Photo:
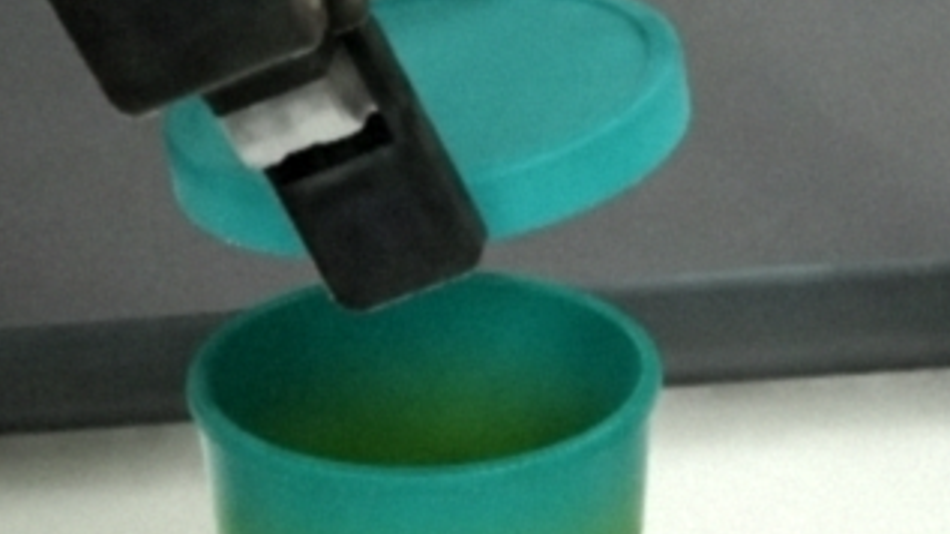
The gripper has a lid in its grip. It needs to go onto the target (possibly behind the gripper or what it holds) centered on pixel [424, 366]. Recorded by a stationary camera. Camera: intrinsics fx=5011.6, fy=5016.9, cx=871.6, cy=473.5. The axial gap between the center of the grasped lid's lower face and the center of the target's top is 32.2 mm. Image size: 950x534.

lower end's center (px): (432, 144)
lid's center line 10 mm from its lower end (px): (420, 78)
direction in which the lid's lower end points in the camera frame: [0.12, 0.88, 0.46]
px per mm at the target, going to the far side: 3.1
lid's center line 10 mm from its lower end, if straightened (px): (430, 78)
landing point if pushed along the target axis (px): (440, 353)
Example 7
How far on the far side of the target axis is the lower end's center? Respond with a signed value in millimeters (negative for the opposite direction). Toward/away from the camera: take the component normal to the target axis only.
4.1
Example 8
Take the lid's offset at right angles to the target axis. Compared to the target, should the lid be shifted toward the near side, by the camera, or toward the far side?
Toward the near side, 4.1 mm.
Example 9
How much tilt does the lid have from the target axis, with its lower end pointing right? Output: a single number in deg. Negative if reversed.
8
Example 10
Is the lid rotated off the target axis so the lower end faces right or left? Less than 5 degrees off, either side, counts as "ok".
right
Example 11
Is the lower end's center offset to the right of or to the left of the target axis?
right
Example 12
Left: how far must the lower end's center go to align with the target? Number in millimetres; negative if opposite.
2.3
